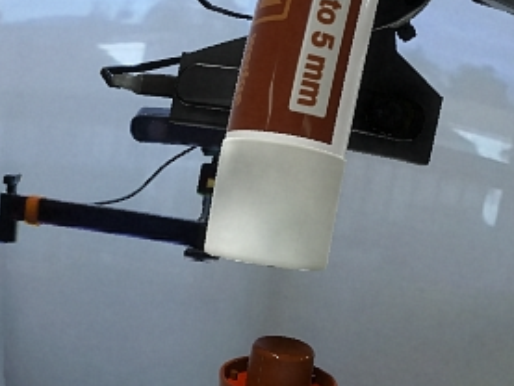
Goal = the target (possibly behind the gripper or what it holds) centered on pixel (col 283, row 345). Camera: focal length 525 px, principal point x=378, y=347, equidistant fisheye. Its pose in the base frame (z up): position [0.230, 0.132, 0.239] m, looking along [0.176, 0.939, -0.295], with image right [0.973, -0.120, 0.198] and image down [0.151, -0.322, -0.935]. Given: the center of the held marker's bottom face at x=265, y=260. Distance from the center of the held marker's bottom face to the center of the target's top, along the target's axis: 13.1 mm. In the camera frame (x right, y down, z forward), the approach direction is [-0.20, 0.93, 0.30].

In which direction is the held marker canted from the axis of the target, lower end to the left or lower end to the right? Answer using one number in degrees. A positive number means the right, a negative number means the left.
0
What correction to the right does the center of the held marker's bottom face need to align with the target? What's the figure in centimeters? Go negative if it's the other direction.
0.47
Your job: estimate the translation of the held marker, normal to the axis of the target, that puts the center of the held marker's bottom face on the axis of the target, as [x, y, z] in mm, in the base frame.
[4.6, 2.5, 0.0]
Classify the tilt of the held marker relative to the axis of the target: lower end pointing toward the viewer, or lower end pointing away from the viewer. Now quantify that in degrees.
5° toward
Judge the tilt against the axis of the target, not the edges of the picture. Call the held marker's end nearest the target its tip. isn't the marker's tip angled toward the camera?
yes
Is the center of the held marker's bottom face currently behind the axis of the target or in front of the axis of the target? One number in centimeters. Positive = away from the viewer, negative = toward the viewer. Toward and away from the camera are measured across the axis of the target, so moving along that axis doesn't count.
-0.24
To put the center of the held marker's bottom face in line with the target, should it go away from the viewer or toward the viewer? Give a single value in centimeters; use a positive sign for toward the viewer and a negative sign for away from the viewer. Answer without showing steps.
-0.24
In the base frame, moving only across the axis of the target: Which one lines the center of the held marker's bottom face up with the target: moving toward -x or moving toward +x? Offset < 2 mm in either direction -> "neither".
+x
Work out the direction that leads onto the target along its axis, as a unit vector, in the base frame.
[0.00, 0.00, -1.00]
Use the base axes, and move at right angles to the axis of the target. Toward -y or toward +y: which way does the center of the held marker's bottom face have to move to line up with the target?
+y
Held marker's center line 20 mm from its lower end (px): x=290, y=123
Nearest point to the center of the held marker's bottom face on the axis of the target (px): x=297, y=262
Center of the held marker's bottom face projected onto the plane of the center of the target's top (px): x=252, y=345
